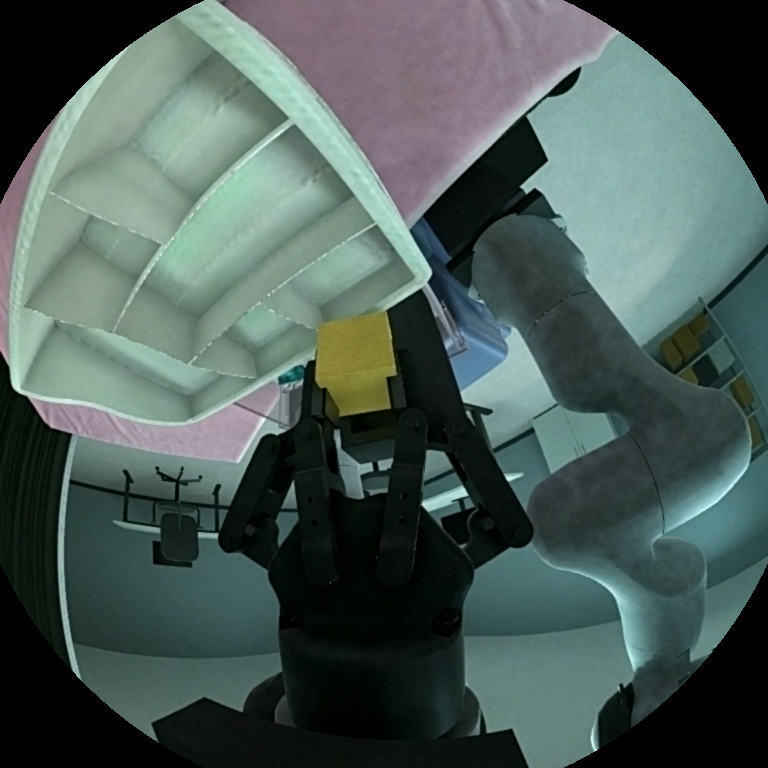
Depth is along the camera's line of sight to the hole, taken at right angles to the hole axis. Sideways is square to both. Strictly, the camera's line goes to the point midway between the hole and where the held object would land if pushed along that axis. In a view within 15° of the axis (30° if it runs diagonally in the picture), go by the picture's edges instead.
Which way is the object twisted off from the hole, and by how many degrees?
Clockwise, 2°
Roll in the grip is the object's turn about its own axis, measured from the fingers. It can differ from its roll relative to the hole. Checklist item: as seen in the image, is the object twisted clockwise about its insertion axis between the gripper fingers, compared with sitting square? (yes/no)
No
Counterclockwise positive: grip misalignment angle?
+4°
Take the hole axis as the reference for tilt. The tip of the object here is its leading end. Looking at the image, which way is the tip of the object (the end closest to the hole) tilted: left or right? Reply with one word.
left
